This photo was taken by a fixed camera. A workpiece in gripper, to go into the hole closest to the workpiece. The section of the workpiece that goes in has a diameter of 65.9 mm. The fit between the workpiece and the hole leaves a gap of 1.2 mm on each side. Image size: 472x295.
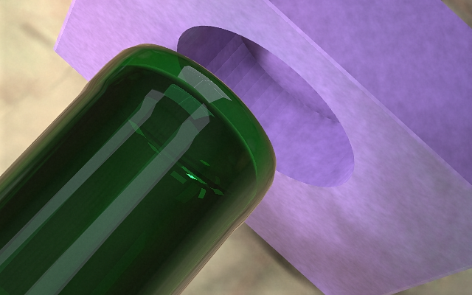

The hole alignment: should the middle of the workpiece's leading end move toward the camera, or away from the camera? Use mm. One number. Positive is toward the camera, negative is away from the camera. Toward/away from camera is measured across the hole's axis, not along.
19.1

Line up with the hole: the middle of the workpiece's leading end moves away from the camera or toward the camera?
Toward

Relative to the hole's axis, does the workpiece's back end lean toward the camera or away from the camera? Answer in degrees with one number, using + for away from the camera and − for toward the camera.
0
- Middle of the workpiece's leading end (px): (204, 110)
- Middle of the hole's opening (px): (263, 109)
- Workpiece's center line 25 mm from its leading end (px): (155, 164)
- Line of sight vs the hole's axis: 66°
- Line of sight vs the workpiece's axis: 68°

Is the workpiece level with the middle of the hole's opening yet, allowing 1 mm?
No
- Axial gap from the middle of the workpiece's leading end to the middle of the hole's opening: 5.3 mm
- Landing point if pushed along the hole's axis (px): (214, 99)
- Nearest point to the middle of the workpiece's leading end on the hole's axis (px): (252, 121)
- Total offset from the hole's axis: 23.5 mm
